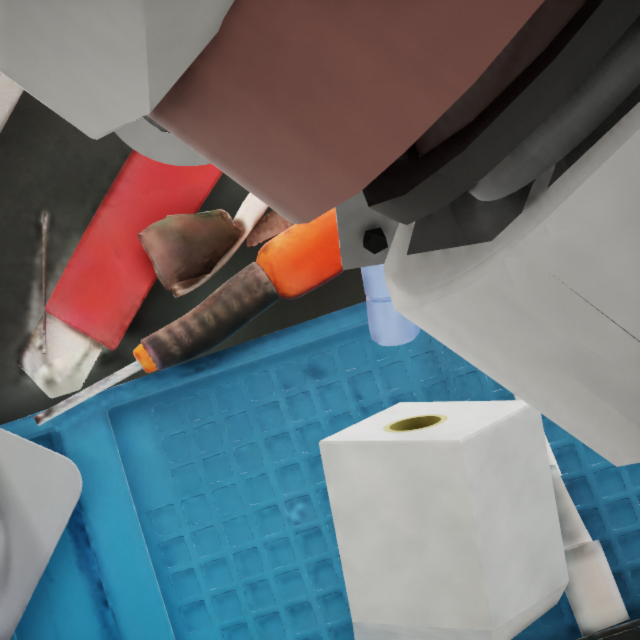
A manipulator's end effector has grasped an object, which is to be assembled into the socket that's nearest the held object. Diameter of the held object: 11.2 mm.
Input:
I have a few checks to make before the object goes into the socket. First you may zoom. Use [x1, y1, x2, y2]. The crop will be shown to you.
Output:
[320, 310, 500, 490]
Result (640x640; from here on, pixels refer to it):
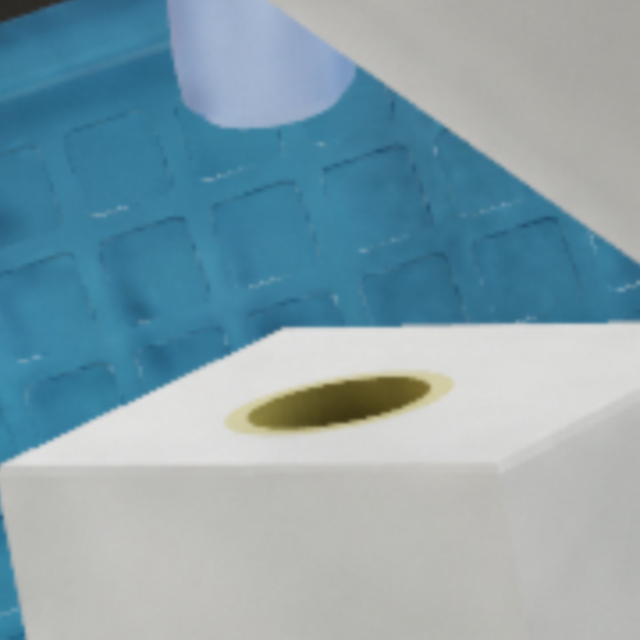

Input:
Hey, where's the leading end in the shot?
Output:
(272, 104)

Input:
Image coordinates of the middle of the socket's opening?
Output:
(339, 402)

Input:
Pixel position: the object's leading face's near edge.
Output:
(276, 132)

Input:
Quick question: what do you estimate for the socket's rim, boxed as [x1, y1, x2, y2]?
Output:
[247, 376, 431, 429]

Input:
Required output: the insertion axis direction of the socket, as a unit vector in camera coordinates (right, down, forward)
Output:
[0.18, 0.97, 0.17]

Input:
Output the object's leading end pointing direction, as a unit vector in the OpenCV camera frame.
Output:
[0.17, 0.94, 0.30]

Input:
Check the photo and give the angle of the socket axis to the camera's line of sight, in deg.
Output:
77.2

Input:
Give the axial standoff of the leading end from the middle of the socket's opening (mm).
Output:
20.2

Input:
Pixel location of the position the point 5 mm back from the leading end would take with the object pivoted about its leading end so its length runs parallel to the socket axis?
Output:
(258, 26)

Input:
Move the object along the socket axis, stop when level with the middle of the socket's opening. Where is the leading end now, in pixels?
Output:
(328, 416)

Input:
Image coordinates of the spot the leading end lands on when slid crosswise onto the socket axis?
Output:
(283, 93)

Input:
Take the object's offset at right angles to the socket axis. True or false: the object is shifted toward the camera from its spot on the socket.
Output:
True

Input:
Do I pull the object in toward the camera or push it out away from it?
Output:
Push it out away from the camera, 3.3 mm.

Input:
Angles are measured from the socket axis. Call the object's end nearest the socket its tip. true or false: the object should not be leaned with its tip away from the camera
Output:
true

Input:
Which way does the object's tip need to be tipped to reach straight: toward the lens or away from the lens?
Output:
Toward the lens, by 7.8°.

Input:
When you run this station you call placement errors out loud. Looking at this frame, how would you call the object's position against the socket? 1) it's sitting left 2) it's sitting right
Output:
1

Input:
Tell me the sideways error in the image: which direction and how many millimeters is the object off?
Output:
Left, 0.8 mm

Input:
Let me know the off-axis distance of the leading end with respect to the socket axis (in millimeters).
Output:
3.4
